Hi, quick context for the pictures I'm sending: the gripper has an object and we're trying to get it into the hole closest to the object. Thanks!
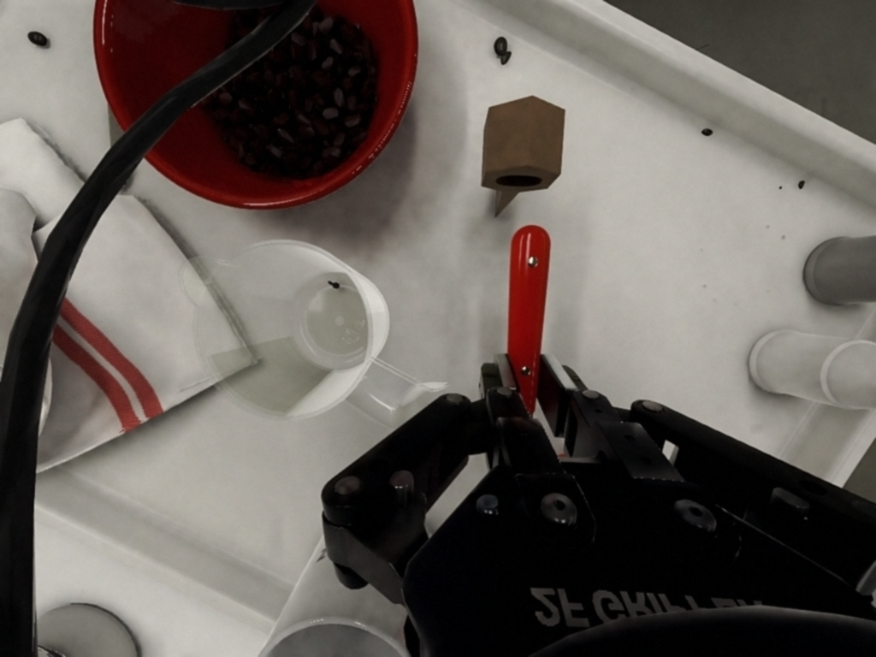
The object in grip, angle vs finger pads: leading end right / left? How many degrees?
0°

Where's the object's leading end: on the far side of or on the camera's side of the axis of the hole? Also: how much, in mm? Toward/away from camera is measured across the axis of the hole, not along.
5.2 mm to the camera's side

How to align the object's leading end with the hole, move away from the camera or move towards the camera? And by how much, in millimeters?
5.2 mm away

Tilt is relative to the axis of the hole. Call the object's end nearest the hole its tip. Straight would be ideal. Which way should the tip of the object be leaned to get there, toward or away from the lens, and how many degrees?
Away from the lens, 4°

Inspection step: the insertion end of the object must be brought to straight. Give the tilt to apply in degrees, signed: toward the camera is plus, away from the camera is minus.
-4°

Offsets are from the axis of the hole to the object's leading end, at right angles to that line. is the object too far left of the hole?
no

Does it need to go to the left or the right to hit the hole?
left

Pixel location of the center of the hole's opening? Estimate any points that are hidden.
(518, 181)

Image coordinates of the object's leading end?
(531, 225)

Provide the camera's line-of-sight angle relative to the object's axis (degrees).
81

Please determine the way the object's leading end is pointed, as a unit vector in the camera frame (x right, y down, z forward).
[0.03, -0.99, -0.14]

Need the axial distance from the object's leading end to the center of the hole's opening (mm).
21.0

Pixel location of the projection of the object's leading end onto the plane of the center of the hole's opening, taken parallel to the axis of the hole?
(534, 176)

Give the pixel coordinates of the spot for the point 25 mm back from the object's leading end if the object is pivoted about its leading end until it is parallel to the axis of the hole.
(528, 281)

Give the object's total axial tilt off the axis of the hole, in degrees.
4
